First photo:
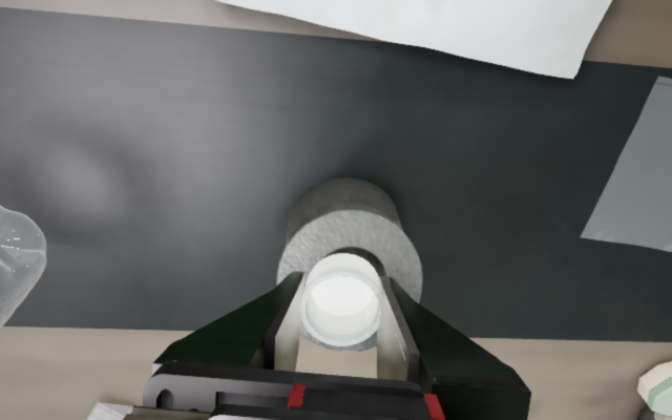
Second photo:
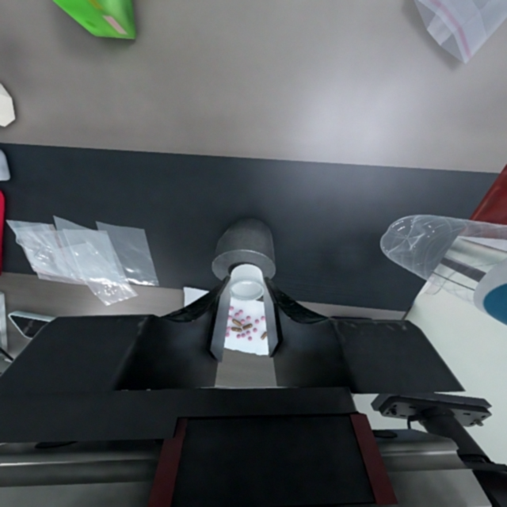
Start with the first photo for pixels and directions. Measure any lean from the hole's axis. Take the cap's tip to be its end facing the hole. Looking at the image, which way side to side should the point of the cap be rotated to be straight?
Left
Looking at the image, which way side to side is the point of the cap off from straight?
Right
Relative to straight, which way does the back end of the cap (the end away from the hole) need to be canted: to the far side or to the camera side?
Camera side
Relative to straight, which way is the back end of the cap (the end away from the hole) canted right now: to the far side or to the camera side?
Far side
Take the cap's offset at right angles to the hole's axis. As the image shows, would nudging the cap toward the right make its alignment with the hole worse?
No
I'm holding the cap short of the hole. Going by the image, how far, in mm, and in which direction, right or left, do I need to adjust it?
3.0 mm, right
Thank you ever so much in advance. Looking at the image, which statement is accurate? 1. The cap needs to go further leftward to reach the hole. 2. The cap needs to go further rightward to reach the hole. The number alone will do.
2
